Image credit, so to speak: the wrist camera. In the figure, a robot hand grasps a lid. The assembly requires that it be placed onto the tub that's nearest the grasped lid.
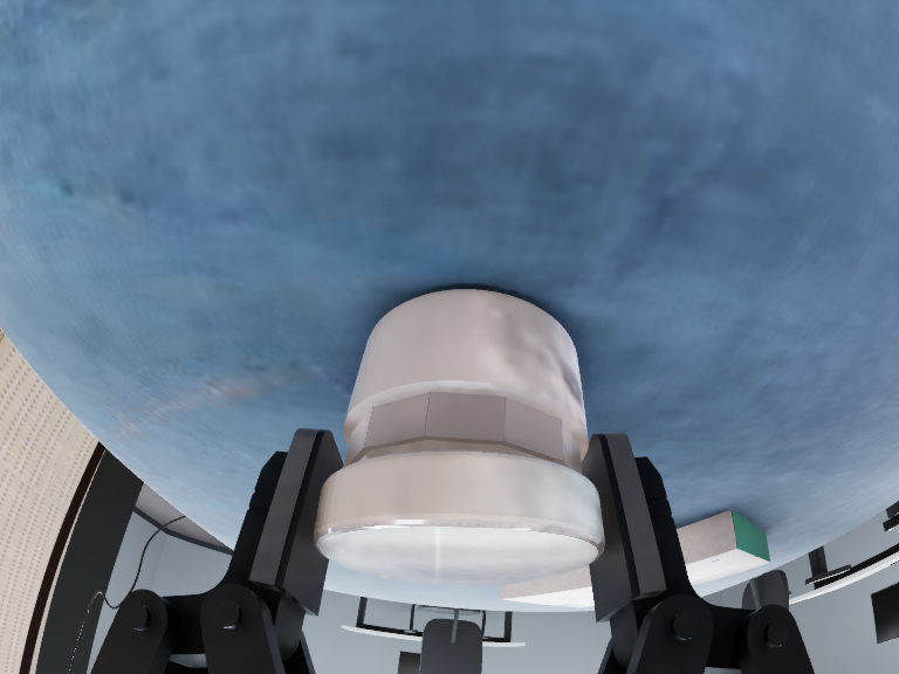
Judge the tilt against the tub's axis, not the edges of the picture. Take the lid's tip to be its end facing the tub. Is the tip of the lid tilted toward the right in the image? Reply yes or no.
no
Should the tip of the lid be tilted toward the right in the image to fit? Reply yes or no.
yes
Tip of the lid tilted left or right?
Left
